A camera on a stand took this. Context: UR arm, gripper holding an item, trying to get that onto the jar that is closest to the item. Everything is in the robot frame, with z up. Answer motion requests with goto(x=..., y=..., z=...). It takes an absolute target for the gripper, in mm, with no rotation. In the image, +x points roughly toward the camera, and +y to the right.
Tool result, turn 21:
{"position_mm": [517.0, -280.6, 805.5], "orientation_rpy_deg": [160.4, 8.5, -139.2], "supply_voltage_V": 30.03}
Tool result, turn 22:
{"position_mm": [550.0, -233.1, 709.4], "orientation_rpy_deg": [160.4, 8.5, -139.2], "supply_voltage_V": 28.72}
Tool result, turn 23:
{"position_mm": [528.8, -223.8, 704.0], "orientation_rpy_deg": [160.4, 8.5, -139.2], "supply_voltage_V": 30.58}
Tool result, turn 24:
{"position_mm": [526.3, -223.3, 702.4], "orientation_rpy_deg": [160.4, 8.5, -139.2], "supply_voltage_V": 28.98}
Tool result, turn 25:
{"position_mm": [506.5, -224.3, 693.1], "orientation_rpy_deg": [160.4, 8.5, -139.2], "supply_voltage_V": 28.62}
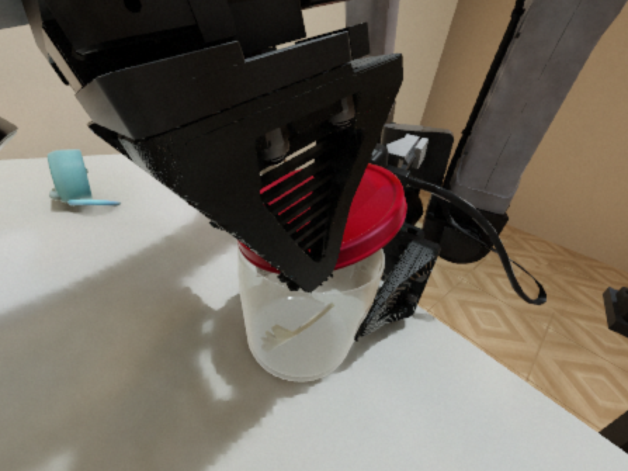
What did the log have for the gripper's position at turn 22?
[550.0, -233.1, 709.4]
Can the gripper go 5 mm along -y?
goto(x=506.5, y=-229.3, z=693.1)
